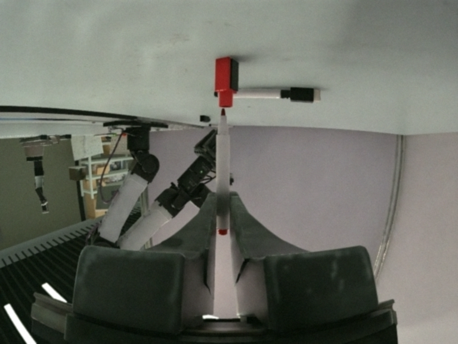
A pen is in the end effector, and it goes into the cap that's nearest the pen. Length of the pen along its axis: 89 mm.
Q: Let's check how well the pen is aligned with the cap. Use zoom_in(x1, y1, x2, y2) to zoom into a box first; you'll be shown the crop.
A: zoom_in(180, 80, 280, 180)
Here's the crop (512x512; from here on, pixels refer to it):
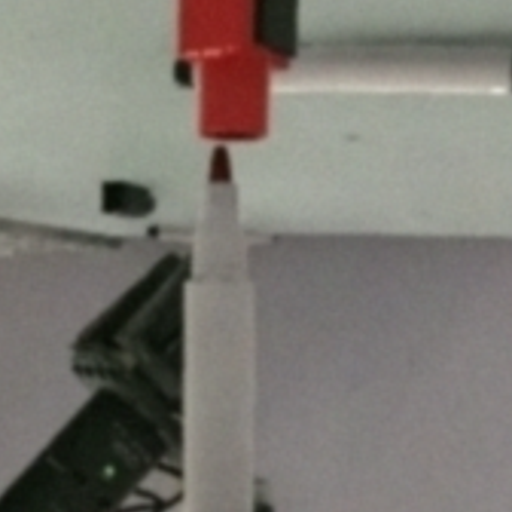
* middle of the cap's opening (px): (233, 136)
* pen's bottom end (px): (220, 145)
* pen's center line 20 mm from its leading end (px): (219, 295)
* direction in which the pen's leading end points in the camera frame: [0.00, -0.99, -0.13]
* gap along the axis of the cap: 0.0008 m
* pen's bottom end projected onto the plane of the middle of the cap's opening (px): (220, 139)
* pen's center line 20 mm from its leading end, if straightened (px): (217, 295)
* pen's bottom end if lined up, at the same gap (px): (233, 142)
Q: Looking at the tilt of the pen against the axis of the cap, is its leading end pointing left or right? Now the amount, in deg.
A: 1° left
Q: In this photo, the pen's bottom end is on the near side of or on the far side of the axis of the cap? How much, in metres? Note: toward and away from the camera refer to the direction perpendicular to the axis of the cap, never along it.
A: Hard to tell from this view: probably between 0.0020 m to the near side and 0.0090 m to the far side. A closer look or another angle would help.
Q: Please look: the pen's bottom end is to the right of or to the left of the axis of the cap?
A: left
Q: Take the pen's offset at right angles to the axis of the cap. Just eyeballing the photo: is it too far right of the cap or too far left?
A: It's too far left.
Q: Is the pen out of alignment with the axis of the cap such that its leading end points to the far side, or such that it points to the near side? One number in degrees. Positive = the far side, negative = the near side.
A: 0
